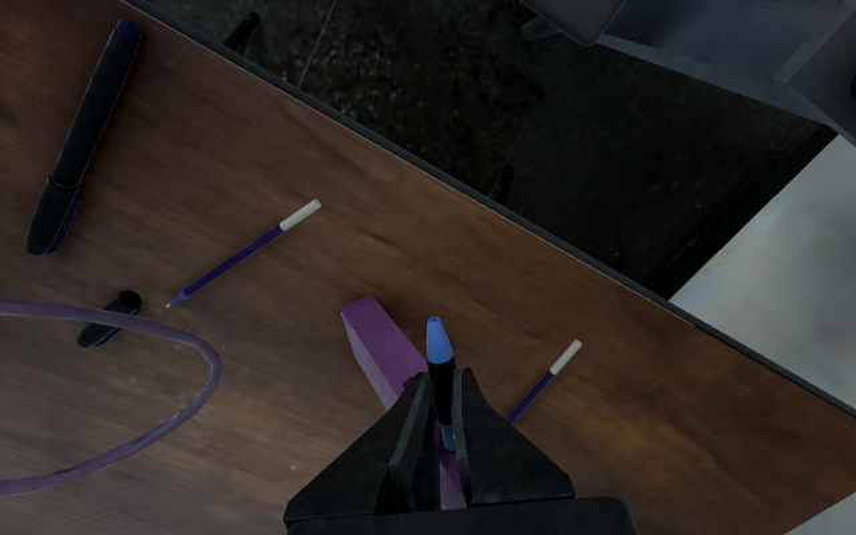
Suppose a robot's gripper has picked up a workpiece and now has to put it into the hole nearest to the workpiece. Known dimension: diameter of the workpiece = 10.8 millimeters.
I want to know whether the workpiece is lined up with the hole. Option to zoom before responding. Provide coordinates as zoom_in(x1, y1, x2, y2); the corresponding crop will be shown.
zoom_in(370, 340, 530, 500)
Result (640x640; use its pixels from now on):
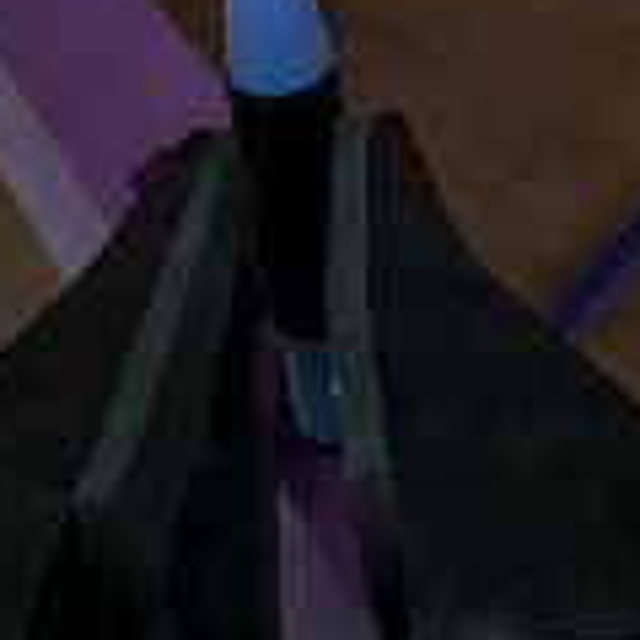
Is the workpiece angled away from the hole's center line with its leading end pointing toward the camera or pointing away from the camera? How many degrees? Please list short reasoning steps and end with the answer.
Leading end at (343, 414)
30 mm back along its center line: (296, 152)
If it were straight, that would be at (294, 188)
The difference has a component of 37.8 px away from the camera
At about 7.73 px/mm, that's 37.8 / 7.73 = 4.9 mm
Its back end leans asin(4.9 / 30) = 9° that way, so its leading end points toward the camera
Answer: toward, 9°
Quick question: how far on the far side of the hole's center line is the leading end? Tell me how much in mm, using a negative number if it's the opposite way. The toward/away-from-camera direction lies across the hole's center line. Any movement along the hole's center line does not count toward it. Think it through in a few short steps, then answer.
Leading end at (343, 414), hole at (348, 408)
Gap along the axis ≈ 2.3 mm
Pushed straight in, it lands at (347, 430)
Its miss has a component of 21.2 px toward the camera
Scale that way ≈ 8.3 px/mm
Offset = 21.2 / 8.3 = 2.6 mm
Answer: -2.6
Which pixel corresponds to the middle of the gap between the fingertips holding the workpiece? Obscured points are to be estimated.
(301, 168)
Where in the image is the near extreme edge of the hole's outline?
(359, 457)
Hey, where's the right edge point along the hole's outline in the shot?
(407, 395)
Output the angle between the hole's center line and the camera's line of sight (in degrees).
40°
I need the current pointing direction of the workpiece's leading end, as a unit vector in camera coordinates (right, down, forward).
[0.16, 0.93, 0.34]
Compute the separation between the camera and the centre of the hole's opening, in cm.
20.2 cm
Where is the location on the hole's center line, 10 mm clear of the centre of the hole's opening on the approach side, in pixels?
(333, 338)
